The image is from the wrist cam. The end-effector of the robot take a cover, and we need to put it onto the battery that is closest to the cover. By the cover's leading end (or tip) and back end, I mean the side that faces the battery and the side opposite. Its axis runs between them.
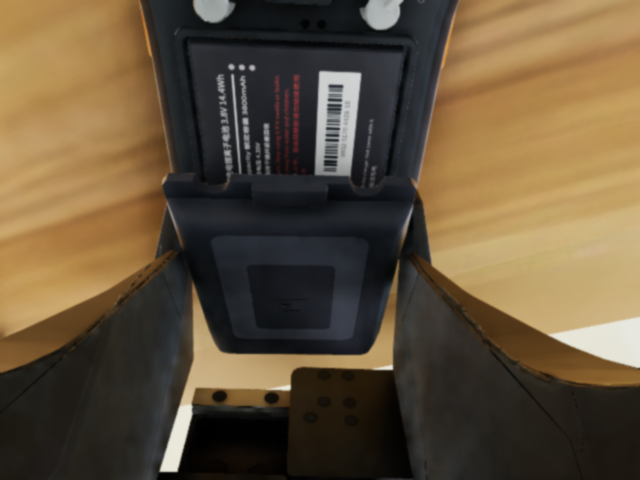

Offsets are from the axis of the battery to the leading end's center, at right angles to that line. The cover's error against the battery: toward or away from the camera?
Away
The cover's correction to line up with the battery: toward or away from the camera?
Toward
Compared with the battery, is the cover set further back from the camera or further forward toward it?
Further back
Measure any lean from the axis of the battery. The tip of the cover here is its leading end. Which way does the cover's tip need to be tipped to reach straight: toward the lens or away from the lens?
Away from the lens, by 9°.
